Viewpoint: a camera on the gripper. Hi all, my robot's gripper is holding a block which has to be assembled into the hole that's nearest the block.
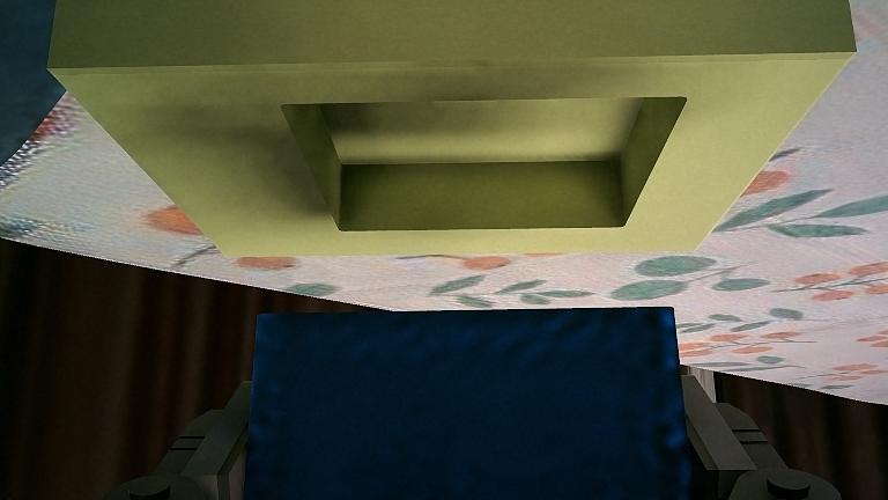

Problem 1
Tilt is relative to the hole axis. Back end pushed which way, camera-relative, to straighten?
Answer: Away from the camera.
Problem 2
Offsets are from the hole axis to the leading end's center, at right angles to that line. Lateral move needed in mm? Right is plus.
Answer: 3 mm
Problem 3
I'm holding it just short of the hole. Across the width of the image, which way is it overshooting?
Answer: To the left.
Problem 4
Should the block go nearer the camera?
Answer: Yes
